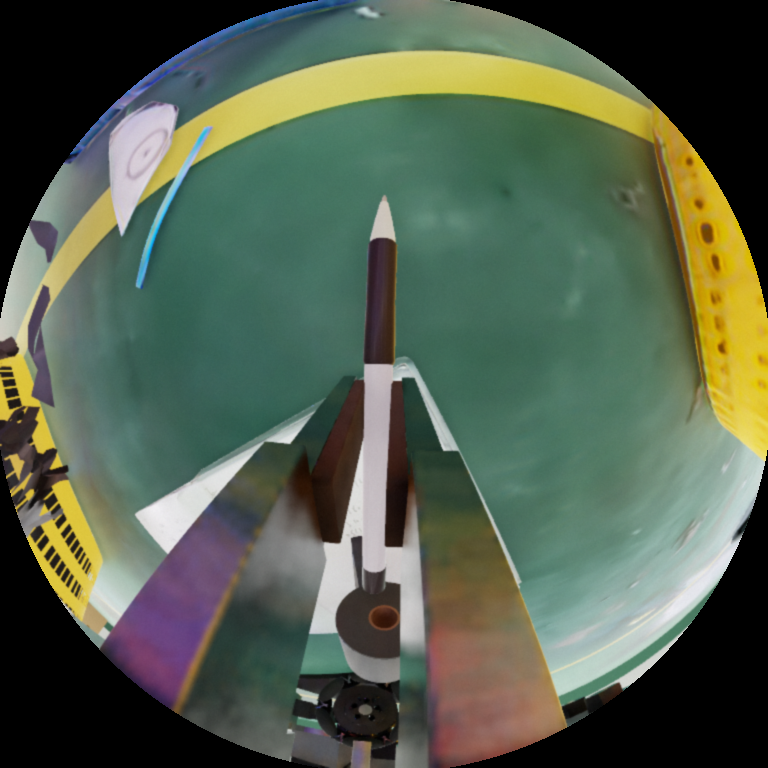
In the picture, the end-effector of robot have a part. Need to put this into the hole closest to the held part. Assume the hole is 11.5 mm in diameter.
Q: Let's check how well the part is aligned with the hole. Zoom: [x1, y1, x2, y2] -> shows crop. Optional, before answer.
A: [300, 510, 430, 640]
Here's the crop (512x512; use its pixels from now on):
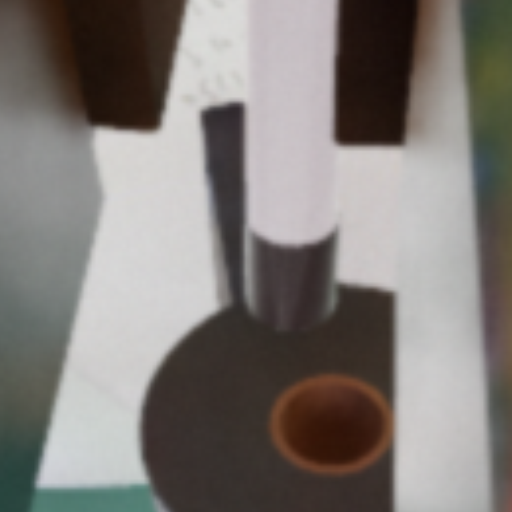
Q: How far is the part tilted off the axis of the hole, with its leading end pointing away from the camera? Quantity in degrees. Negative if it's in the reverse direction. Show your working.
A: Leading end at (291, 307)
30 mm back along its center line: (295, 54)
If it were straight, that would be at (289, 107)
The difference has a component of 59.6 px farther from the camera
At about 8.73 px/mm, that's 59.6 / 8.73 = 6.8 mm
Its back end leans asin(6.8 / 30) = 13° that way, so its leading end points closer to the camera
Answer: -13
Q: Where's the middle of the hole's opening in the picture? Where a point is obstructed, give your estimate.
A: (332, 423)
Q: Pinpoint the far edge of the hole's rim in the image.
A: (332, 382)
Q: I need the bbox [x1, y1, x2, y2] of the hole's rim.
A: [279, 383, 384, 466]
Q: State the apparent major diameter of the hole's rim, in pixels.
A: 105
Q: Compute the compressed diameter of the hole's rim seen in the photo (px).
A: 83
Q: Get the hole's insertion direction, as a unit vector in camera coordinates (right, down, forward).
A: [-0.02, 0.97, 0.25]
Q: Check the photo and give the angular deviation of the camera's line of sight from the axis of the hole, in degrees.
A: 26
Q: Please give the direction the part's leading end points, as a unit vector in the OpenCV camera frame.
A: [-0.03, 1.00, 0.02]
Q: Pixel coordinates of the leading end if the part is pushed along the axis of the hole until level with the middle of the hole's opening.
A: (292, 425)
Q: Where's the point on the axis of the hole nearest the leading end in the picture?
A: (338, 305)
